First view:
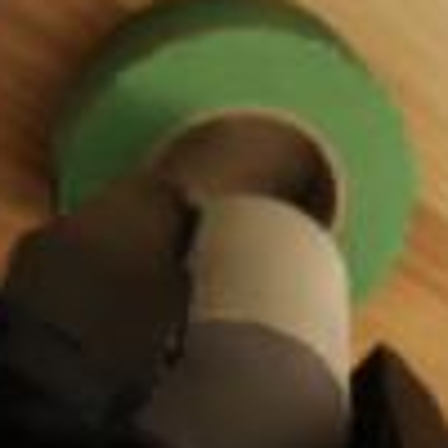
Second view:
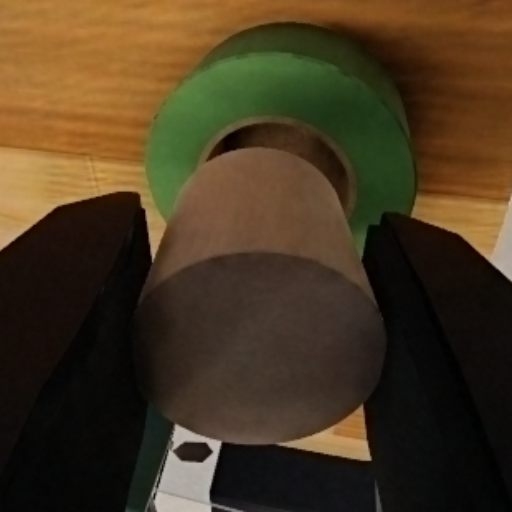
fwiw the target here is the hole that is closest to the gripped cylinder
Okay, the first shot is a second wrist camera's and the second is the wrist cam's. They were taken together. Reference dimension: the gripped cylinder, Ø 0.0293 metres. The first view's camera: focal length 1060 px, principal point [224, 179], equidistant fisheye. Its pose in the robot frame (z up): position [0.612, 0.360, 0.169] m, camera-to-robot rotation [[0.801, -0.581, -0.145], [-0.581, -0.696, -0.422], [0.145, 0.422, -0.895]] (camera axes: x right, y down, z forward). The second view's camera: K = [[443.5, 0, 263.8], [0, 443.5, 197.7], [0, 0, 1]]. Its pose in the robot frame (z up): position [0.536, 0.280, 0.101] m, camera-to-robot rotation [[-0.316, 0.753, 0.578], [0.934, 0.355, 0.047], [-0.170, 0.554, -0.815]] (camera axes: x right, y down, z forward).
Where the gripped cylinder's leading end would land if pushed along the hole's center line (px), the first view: [224, 227]
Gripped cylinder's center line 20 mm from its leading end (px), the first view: [232, 369]
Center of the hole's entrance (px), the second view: [274, 190]
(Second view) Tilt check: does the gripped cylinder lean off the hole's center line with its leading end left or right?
Left
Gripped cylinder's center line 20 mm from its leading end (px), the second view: [257, 301]
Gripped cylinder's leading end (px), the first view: [243, 286]
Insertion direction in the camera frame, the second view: [0.17, -0.55, 0.81]
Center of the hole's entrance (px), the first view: [239, 206]
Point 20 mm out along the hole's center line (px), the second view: [257, 252]
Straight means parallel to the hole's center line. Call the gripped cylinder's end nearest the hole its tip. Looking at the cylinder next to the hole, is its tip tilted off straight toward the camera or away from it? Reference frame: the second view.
Its tip is tilted off away from the camera.
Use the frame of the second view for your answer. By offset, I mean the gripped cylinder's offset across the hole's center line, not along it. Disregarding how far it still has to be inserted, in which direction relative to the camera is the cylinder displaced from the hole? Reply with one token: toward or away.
toward
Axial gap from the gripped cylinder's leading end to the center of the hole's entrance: 18 mm
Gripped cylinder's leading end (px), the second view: [257, 227]
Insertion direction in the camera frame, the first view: [-0.14, -0.42, 0.89]
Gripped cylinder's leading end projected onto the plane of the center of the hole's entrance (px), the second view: [273, 174]
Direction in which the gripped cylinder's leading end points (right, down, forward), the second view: [-0.01, -0.44, 0.90]
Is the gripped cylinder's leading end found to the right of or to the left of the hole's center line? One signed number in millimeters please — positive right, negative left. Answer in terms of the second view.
-1
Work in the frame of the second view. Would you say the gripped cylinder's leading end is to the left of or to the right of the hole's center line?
Left
